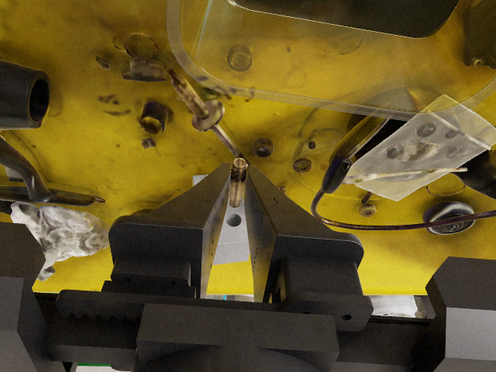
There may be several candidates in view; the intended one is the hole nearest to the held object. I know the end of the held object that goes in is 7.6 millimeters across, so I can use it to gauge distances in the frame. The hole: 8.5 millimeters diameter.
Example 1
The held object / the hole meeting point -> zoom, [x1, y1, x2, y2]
[180, 140, 280, 240]
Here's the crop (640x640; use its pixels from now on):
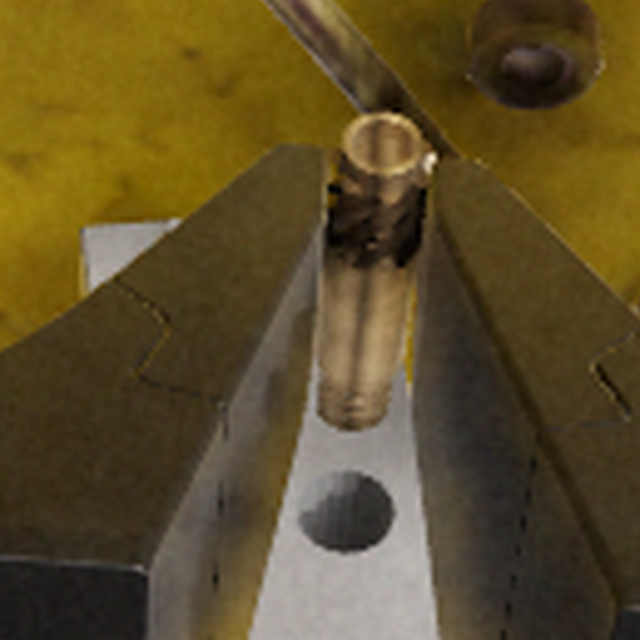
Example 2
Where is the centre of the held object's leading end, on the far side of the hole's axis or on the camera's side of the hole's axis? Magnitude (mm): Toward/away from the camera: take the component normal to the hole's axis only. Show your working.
Leading end at (351, 397), hole at (345, 511)
Gap along the axis ≈ 12.4 mm
Pushed straight in, it lands at (343, 479)
Its miss has a component of 31.5 px away from the camera
Scale that way ≈ 9.71 px/mm
Offset = 31.5 / 9.71 = 3.2 mm
Answer: Far side, 3.2 mm
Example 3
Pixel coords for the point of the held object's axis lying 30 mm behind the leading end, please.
(380, 168)
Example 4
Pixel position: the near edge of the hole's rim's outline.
(340, 553)
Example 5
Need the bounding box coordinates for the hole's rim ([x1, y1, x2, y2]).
[295, 469, 395, 554]
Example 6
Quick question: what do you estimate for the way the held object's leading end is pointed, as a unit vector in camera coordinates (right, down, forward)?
[-0.10, 0.60, 0.80]
